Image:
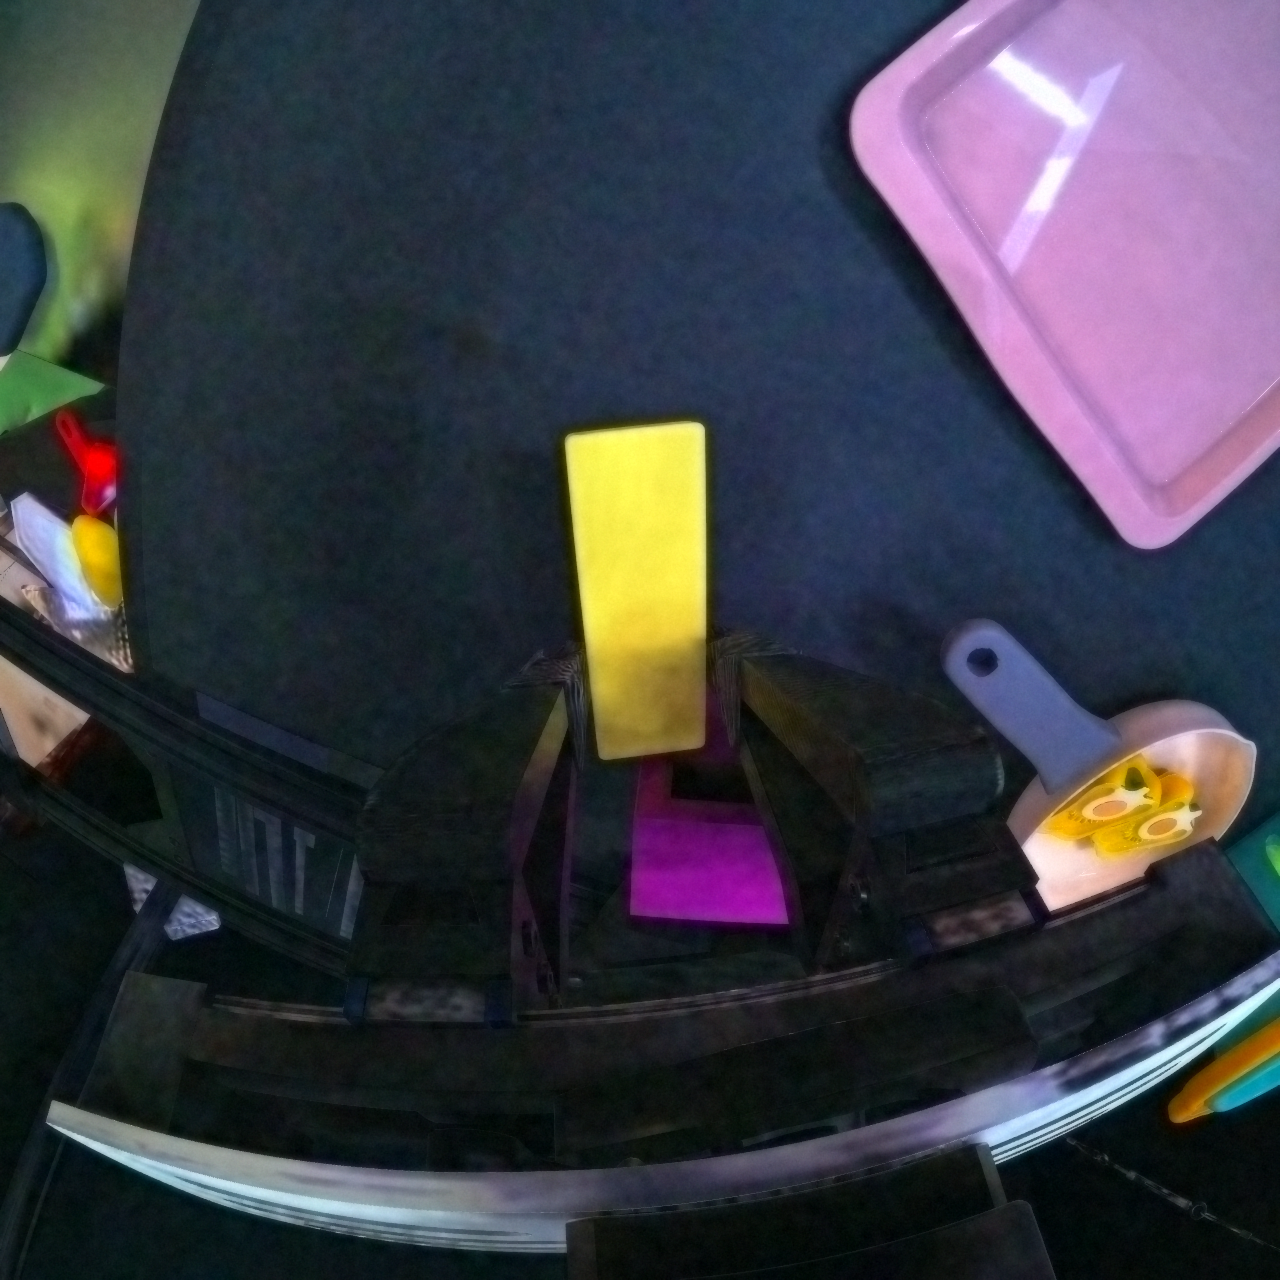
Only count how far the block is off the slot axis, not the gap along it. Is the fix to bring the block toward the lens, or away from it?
Toward the lens, 6.5 mm.
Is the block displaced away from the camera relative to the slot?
Yes
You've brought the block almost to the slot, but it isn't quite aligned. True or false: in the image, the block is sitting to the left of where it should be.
True
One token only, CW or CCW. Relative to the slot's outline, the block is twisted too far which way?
CCW
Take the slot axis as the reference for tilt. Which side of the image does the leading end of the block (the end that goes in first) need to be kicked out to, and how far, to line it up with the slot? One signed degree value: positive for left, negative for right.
6°
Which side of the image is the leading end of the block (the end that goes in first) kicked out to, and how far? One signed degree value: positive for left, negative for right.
-6°
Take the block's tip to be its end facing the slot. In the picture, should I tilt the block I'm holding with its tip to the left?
Yes
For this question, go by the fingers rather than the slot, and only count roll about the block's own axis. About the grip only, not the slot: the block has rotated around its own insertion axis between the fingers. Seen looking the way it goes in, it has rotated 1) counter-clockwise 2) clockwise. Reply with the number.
1
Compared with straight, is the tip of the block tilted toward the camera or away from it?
The tip is tilted 5° toward the camera.
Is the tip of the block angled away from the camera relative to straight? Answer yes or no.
no
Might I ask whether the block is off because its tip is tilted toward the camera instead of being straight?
Yes
